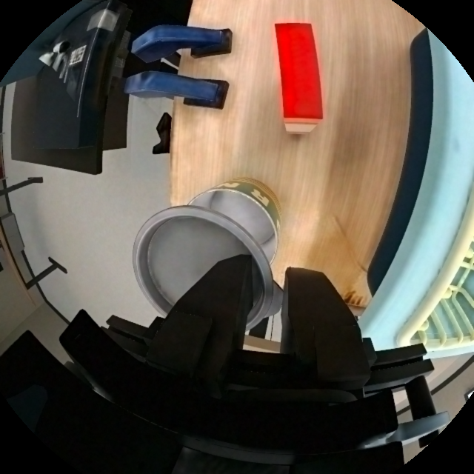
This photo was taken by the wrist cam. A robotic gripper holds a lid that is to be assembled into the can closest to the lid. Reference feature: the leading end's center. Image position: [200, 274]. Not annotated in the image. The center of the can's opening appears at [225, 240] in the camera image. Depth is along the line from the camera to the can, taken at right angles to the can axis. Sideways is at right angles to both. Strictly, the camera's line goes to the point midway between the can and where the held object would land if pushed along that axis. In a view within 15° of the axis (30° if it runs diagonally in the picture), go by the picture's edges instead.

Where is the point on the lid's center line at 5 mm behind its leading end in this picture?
[196, 280]
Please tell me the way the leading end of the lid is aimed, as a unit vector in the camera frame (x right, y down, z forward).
[0.21, -0.35, 0.91]
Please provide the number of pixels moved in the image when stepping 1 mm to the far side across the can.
1.4
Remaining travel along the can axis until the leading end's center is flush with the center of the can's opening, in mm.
36.8 mm
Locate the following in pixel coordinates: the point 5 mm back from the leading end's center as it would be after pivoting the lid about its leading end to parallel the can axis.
[196, 280]
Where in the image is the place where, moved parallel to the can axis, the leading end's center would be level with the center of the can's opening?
[225, 240]
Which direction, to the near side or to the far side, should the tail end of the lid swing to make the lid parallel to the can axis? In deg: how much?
far side, 6°
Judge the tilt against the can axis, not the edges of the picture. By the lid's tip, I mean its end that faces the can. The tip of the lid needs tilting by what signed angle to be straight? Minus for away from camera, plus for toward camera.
+6°
